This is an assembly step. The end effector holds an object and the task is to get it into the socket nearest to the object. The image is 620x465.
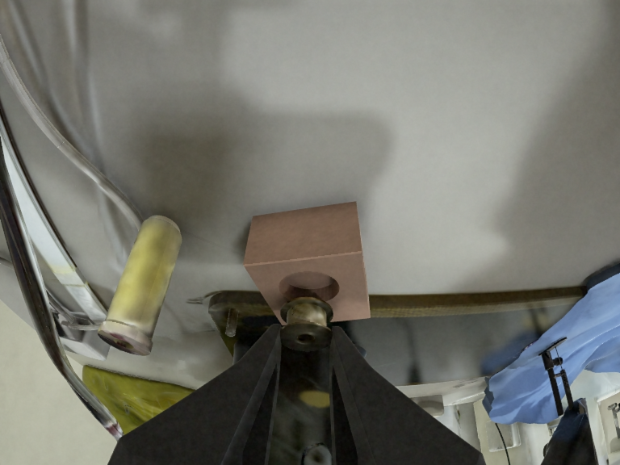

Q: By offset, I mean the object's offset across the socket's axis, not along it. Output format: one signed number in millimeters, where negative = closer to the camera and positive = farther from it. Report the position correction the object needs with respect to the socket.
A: -9.2

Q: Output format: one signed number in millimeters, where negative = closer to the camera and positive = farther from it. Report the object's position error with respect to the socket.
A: 9.2

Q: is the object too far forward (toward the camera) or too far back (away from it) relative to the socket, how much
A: too far back, 9.2 mm

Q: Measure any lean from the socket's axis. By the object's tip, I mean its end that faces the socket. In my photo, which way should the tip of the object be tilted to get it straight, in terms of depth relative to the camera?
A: Toward the camera
